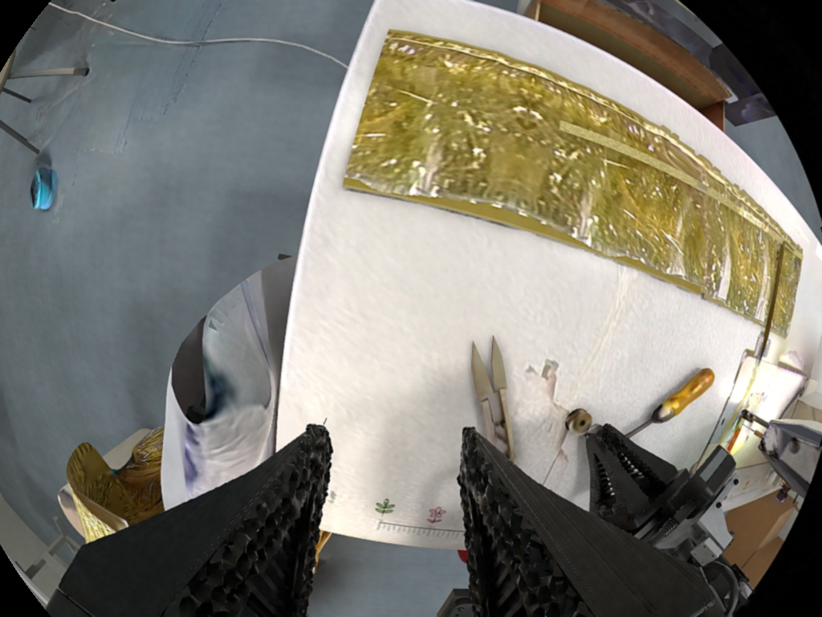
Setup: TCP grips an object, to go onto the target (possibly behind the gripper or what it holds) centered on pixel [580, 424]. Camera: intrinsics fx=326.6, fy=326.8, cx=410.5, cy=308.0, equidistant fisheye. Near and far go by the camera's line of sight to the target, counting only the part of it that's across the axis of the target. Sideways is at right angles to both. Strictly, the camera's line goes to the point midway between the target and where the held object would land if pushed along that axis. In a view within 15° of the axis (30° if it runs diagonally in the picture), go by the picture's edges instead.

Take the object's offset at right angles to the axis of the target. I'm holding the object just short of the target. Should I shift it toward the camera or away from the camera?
I should shift it toward the camera.

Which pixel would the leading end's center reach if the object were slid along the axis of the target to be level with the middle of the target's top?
(590, 429)

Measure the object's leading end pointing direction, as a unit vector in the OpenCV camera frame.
[-0.24, -0.08, 0.97]

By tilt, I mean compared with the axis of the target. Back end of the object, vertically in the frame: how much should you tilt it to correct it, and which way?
12°, down

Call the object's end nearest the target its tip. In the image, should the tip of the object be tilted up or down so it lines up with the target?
up

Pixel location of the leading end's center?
(593, 432)

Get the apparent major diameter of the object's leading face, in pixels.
20 px

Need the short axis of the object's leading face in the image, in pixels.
11 px

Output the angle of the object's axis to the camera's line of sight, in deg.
53 degrees
